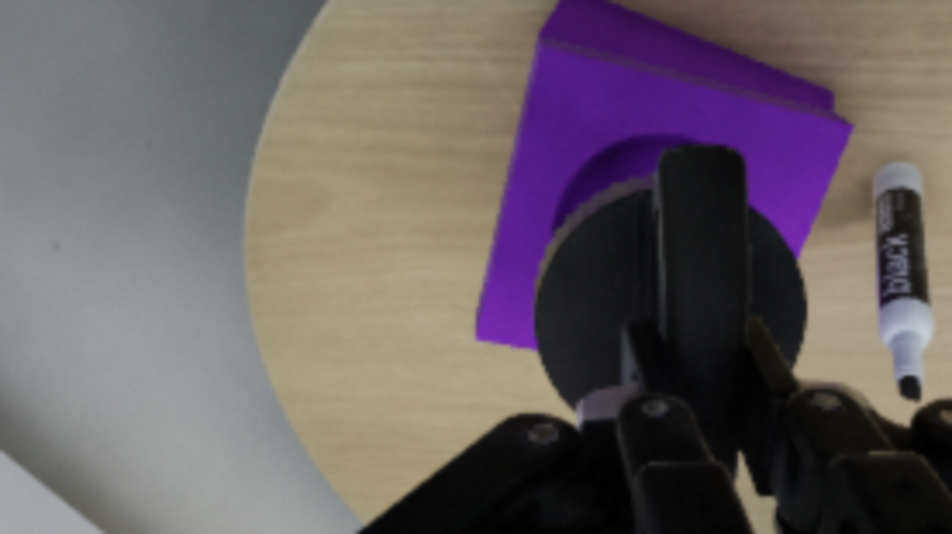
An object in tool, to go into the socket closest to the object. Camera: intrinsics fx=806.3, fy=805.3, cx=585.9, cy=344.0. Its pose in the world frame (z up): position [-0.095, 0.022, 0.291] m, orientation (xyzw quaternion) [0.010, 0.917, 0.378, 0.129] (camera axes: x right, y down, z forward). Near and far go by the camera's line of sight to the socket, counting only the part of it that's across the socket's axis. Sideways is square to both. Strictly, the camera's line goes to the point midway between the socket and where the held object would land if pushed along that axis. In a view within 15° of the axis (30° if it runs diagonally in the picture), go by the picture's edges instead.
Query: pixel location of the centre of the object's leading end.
(660,300)
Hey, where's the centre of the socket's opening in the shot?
(652,231)
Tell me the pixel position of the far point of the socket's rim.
(686,310)
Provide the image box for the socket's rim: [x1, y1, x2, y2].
[552, 133, 749, 319]
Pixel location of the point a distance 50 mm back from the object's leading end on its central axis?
(692,365)
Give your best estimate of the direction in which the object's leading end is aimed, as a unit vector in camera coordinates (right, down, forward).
[-0.05, -0.33, 0.94]
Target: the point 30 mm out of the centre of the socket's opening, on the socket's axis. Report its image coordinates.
(668,267)
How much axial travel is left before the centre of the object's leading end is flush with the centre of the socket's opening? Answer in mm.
Unclear from this far: about 70 to 100 mm. A closer look would settle it.
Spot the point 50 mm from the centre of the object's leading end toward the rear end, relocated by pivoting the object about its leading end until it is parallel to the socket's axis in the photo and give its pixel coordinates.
(703,404)
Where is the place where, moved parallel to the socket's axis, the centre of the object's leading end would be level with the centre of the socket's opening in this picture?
(621,204)
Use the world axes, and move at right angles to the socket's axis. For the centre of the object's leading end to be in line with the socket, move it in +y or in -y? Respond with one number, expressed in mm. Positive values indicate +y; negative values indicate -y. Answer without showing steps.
12.0
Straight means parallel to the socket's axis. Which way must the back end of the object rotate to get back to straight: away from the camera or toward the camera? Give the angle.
Away from the camera, 11.5°
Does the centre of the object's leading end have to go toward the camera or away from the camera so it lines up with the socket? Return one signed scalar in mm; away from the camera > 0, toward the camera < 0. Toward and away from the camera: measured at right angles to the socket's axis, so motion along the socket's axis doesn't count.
14.5
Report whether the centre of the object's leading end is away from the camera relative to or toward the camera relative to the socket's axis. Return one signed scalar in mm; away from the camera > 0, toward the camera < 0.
-14.5
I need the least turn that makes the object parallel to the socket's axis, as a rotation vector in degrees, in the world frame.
[-11, -2, -5]
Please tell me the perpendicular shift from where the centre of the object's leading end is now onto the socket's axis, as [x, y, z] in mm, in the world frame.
[-10.1, 12.0, -1.0]
